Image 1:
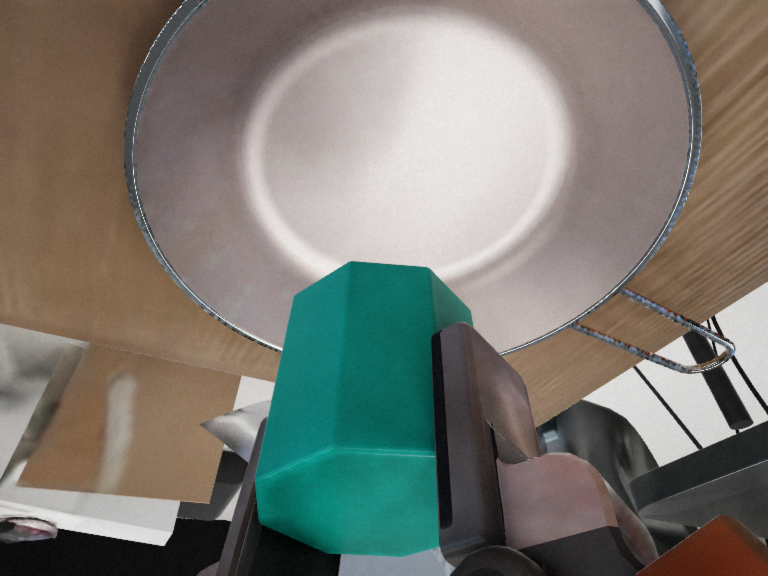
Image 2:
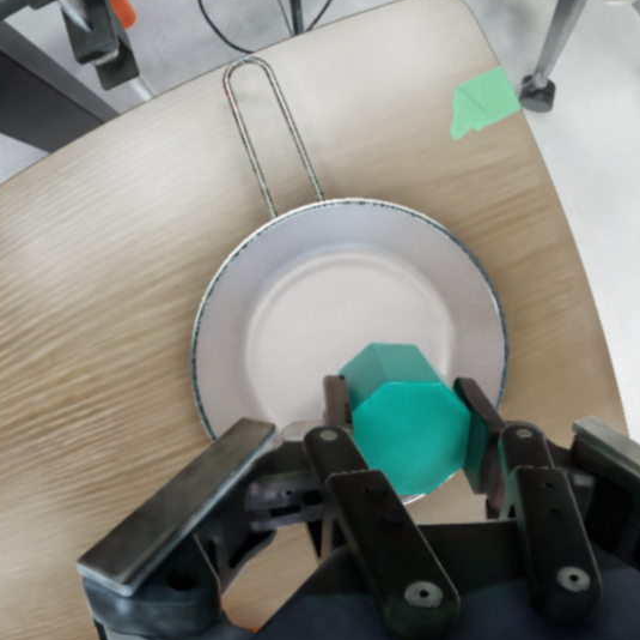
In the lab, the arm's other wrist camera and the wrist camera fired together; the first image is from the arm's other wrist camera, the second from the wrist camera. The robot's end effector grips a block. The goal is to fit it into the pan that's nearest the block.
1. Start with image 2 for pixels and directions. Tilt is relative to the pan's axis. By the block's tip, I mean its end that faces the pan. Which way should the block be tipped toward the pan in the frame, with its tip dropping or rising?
dropping

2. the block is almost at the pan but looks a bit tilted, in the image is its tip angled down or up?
its tip is angled up.

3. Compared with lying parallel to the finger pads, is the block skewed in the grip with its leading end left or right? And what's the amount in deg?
0°

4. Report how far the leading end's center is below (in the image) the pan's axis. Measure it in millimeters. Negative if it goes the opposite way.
3.5

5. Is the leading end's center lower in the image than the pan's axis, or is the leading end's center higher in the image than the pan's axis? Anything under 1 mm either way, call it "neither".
lower

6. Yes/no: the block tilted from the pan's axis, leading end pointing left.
no

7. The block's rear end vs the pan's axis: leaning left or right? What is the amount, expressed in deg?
left, 3°

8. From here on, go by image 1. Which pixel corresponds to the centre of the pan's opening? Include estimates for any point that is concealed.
[409, 231]

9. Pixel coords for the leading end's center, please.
[379, 327]

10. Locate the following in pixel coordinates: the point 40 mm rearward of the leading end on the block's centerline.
[376, 507]

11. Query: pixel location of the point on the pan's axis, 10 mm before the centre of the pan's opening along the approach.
[412, 258]

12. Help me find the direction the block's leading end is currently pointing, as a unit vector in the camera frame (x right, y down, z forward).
[0.01, -0.66, 0.75]

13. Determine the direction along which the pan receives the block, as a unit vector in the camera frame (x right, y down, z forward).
[-0.03, -0.75, 0.66]

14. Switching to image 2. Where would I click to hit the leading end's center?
[389, 391]

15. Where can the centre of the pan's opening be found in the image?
[356, 366]

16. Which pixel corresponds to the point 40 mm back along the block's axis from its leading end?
[409, 440]

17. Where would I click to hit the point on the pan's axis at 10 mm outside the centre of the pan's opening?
[359, 371]

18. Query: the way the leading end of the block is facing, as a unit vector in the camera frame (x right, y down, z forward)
[0.02, -0.26, 0.97]

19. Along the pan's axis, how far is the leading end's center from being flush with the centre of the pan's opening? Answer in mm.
28.9 mm

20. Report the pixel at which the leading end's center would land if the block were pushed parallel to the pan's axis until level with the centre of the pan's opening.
[375, 374]

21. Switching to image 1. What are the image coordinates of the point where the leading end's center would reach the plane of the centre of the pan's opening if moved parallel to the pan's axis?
[376, 238]

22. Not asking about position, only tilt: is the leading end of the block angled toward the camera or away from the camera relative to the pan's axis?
away

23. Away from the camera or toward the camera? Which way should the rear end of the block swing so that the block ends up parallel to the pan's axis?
away
